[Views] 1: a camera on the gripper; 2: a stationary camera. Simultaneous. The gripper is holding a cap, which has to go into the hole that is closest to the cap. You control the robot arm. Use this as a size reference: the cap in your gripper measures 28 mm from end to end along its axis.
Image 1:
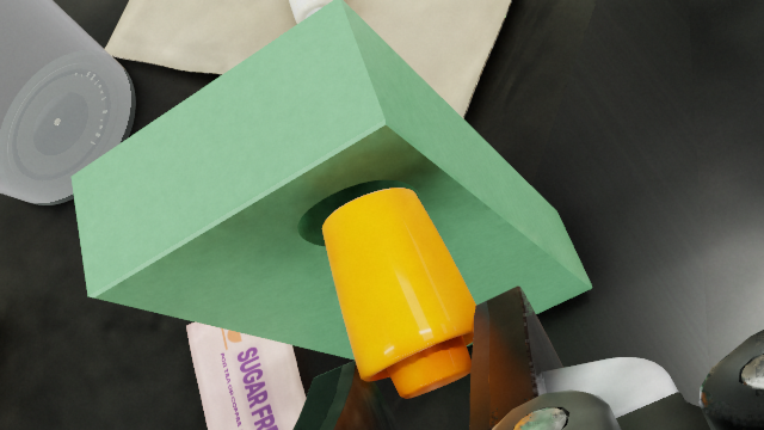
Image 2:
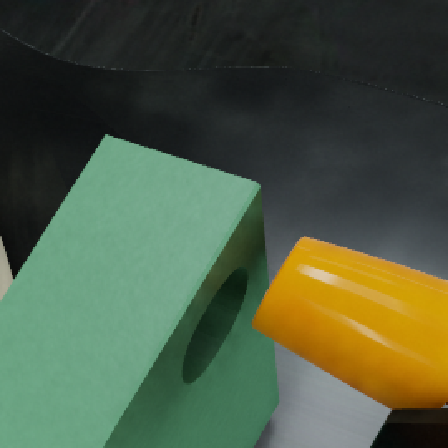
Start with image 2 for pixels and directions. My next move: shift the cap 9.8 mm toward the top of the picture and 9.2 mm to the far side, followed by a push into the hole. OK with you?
Not yet. That move goes the wrong way. Tilt the cap's rear end 3° toward the top of the picture and 8° to the near side, pivoting on its leading end. Shift the cap 9.8 mm toward the bottom of the picture and 9.2 mm to the far side. Then slide it straight in.

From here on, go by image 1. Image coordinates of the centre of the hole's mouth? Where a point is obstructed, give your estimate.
(359, 215)

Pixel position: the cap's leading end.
(368, 210)

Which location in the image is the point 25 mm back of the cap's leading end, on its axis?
(430, 368)

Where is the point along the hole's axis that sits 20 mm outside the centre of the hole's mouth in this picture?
(395, 323)

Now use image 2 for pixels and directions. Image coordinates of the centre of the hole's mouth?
(215, 326)

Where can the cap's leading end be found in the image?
(275, 281)

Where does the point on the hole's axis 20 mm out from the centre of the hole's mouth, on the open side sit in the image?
(352, 386)

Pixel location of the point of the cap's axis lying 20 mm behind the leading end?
(430, 350)

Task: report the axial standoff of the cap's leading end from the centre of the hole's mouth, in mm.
6.5 mm

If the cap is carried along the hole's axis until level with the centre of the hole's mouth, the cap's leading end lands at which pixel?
(230, 264)

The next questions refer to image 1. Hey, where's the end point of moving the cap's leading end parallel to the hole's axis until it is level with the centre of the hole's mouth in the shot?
(356, 174)
